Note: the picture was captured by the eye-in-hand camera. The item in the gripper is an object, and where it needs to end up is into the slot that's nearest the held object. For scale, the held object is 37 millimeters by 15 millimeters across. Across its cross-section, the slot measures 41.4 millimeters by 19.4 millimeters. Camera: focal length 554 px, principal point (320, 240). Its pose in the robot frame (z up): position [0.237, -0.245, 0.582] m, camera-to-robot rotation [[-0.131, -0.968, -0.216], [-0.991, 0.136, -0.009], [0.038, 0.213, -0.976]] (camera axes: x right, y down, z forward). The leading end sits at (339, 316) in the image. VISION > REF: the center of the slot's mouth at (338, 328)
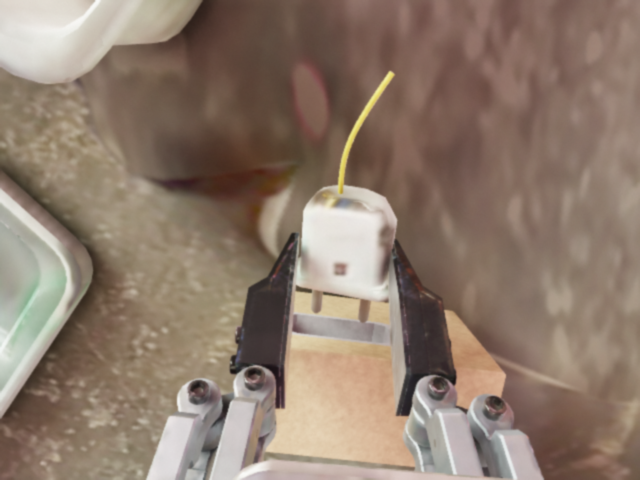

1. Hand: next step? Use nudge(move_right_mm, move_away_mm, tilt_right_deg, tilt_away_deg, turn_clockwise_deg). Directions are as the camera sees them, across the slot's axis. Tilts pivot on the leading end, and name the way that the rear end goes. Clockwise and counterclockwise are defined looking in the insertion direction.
nudge(0.3, -0.2, 2, 24, -13)

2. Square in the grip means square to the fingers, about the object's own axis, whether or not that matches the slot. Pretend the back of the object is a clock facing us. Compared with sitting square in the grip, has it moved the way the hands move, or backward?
It has moved the way the hands move, 11°.

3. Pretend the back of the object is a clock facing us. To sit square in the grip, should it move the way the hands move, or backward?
It should move backward, 11°.

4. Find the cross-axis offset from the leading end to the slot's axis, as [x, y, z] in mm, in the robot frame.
[-0.1, -0.3, 0.3]

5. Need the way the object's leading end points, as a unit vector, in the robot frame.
[-0.90, 0.16, -0.40]

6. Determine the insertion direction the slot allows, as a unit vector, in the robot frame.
[-0.96, 0.27, 0.00]
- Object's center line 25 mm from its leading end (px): (345, 262)
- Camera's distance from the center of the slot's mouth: 20.8 cm
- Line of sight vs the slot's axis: 70°
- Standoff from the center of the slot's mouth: 4 mm
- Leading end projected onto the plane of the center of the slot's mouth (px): (337, 327)
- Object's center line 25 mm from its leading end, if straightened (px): (349, 251)
